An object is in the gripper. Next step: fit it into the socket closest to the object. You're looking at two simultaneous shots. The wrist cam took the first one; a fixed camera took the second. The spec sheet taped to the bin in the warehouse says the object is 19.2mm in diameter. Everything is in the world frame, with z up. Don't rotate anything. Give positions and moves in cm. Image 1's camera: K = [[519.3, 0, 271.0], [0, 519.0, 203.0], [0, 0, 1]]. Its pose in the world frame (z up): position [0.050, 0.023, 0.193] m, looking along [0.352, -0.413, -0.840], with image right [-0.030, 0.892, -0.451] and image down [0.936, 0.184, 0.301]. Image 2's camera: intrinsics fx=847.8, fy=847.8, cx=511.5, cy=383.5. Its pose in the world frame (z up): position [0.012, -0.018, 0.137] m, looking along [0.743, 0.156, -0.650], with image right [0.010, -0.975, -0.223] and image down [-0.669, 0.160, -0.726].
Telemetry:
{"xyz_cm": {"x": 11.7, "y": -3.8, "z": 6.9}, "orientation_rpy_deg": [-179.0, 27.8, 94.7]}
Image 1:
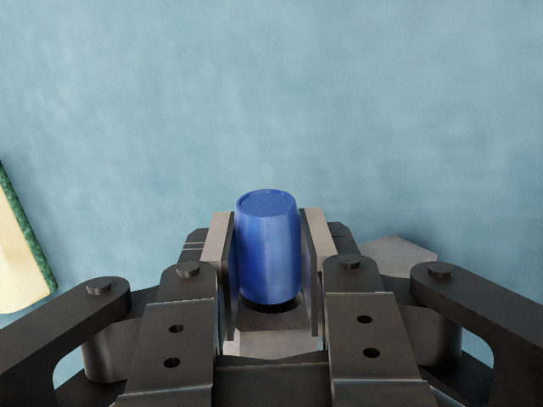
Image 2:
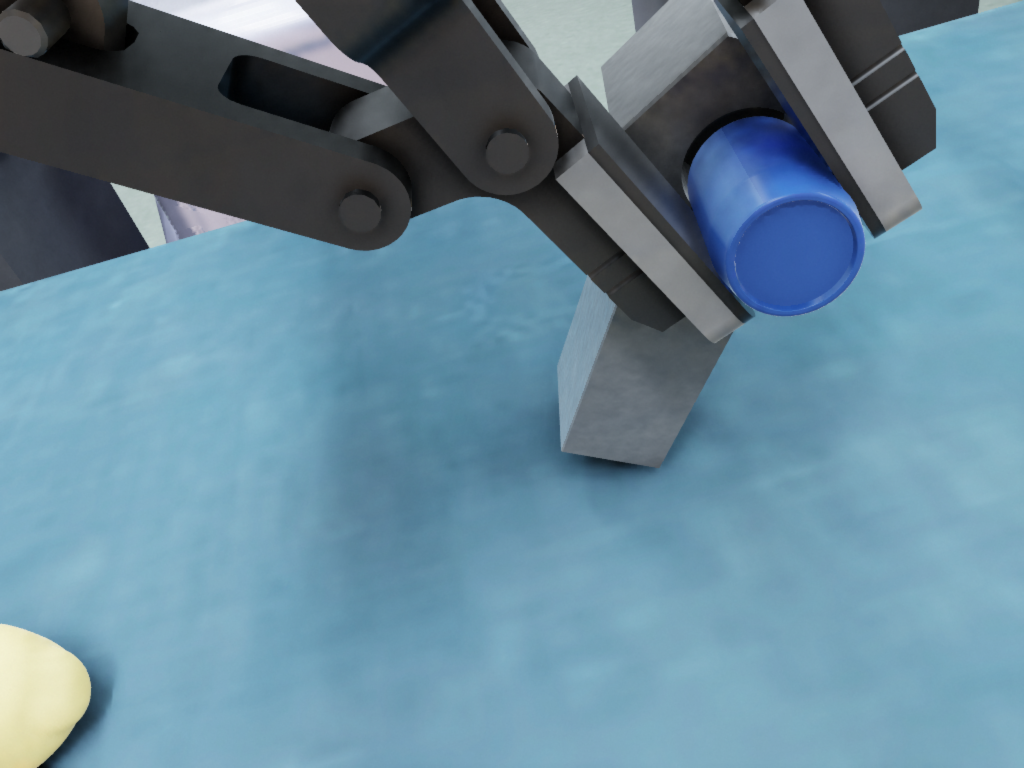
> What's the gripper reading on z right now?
6.9
